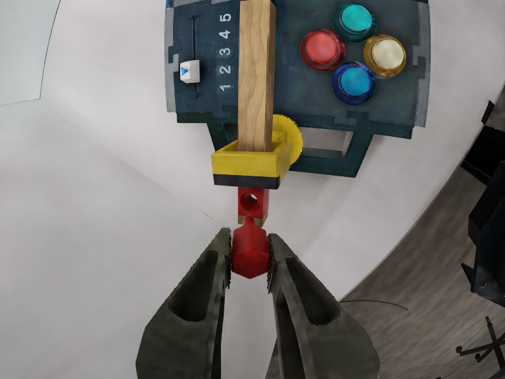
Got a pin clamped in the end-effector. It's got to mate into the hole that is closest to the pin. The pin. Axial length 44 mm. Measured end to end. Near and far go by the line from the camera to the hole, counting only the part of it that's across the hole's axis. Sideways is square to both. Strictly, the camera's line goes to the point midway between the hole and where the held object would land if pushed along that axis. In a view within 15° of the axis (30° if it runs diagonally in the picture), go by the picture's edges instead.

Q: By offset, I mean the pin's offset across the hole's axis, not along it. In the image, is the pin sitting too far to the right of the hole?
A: Yes
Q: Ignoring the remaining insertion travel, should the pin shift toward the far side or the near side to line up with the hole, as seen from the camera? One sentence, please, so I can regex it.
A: It should shift toward the near side.
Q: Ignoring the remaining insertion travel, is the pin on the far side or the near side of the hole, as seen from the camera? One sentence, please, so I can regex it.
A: It is on the far side.
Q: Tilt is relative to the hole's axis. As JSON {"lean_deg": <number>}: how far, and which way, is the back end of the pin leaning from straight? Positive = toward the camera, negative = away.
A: {"lean_deg": 11}
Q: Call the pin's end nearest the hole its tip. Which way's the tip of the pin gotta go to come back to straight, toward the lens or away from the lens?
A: Toward
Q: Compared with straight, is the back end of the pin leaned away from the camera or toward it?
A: Toward the camera
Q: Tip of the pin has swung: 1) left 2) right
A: 1
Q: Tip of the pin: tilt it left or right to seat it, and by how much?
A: Right by 16°
